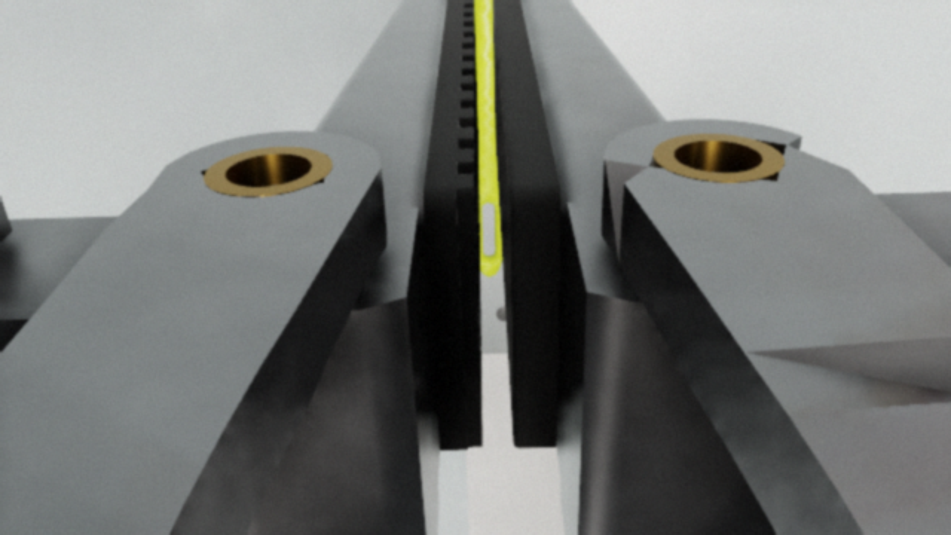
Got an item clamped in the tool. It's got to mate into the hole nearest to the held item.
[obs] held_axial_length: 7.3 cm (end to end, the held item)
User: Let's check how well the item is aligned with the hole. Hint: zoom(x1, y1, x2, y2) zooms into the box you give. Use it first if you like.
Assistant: zoom(380, 80, 680, 380)
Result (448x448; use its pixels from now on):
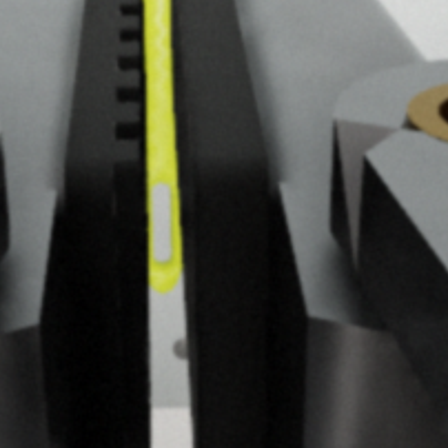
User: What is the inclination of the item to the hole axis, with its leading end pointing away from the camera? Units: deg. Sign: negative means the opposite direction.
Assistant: 1
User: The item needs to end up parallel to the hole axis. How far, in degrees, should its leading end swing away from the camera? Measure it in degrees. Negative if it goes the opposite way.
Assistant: -1
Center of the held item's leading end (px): [163, 291]
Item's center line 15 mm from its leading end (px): [160, 150]
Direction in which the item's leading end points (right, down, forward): [0.03, 0.87, 0.49]
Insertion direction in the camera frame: [0.02, 0.88, 0.48]
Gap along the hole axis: 6.8 mm
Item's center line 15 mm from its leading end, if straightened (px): [160, 149]
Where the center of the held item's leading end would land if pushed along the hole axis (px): [163, 351]
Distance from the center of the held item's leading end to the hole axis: 3.9 mm
